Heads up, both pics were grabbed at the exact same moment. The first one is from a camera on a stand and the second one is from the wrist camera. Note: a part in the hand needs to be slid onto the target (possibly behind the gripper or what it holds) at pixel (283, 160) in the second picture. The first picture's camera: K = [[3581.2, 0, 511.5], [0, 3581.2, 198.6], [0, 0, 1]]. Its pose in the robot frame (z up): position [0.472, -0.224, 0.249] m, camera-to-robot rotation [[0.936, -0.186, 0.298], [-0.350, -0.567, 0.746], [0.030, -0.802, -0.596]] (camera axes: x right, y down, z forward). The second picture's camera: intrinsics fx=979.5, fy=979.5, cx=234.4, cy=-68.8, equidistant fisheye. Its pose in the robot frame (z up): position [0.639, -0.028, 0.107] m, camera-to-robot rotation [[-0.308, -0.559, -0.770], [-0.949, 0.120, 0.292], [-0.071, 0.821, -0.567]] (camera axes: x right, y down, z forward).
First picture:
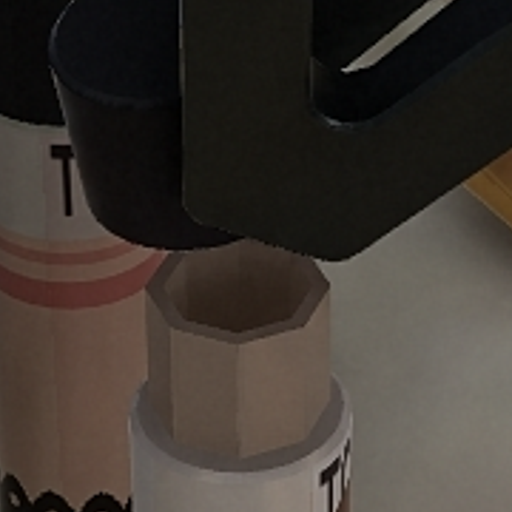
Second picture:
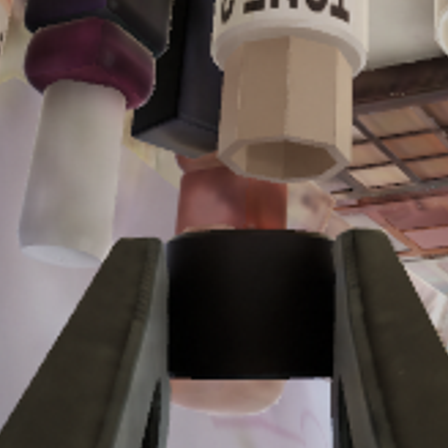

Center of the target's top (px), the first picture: [238, 285]
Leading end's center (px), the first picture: [204, 176]
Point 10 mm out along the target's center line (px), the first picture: [236, 188]
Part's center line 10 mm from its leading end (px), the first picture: [182, 82]
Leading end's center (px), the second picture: [251, 240]
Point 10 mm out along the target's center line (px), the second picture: [279, 243]
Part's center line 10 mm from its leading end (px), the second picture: [251, 326]
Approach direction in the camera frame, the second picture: [0.07, -0.82, 0.57]
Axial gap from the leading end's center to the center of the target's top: 0.90 cm
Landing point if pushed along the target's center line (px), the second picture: [256, 167]
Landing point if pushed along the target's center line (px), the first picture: [207, 262]

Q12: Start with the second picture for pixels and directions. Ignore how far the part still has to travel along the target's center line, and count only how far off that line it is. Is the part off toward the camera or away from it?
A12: away

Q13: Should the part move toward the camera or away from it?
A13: toward

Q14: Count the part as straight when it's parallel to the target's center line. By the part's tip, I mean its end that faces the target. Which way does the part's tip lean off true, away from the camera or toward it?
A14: Toward

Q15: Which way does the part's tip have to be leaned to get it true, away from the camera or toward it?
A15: Away

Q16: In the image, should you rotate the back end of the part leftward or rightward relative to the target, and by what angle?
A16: Leftward, 3.9°

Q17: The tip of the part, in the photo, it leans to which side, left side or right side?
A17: left

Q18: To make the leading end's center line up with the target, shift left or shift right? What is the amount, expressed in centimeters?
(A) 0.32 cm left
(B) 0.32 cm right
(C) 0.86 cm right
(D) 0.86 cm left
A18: B

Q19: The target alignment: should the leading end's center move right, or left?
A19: Right
